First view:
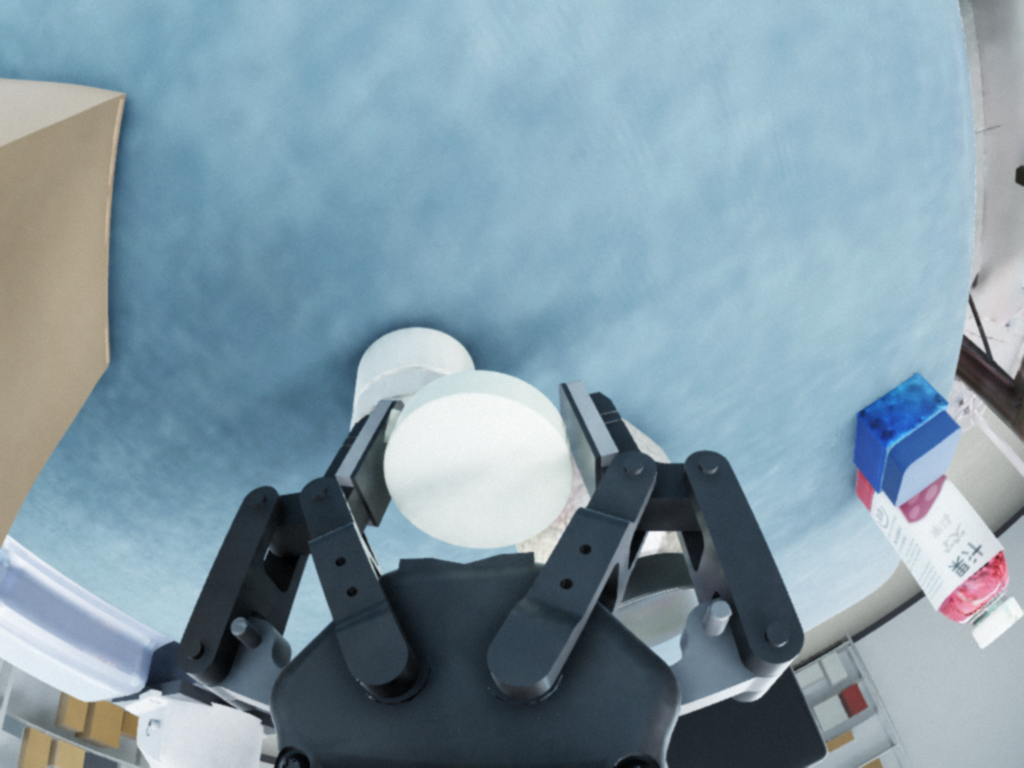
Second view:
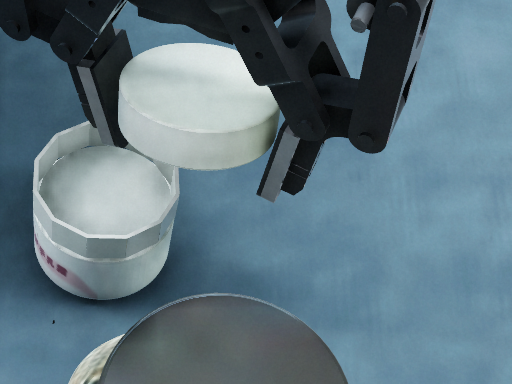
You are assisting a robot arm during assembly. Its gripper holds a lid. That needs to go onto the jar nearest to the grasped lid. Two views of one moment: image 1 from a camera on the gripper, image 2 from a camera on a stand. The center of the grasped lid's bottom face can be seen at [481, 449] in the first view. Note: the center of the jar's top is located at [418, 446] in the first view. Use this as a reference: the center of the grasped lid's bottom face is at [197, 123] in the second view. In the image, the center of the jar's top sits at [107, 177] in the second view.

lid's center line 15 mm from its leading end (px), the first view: [477, 478]
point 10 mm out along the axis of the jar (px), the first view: [419, 466]
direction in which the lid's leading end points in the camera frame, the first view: [0.02, -0.42, 0.91]
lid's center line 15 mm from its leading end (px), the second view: [201, 85]
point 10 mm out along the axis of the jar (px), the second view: [108, 160]
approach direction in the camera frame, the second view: [-0.17, 0.57, 0.80]
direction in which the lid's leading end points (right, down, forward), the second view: [-0.12, 0.78, 0.62]
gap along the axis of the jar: 25.9 mm
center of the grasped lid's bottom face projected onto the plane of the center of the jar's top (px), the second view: [189, 168]
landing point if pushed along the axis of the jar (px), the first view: [472, 397]
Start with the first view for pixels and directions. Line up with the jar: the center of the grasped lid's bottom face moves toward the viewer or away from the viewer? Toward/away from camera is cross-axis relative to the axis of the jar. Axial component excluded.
away
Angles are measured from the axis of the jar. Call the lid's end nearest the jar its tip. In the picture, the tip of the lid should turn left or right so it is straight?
left
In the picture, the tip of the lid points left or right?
right
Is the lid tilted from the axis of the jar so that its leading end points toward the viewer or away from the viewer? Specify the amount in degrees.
away, 13°
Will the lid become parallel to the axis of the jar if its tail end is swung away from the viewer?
yes
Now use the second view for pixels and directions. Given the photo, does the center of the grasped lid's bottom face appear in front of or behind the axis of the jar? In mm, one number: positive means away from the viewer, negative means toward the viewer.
+8.7
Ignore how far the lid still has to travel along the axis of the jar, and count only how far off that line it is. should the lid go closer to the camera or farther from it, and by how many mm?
closer to the camera, 8.7 mm
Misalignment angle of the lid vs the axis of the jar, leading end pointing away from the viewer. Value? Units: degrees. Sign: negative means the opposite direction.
-16
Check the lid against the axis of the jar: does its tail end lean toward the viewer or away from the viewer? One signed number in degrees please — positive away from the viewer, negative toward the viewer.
+16
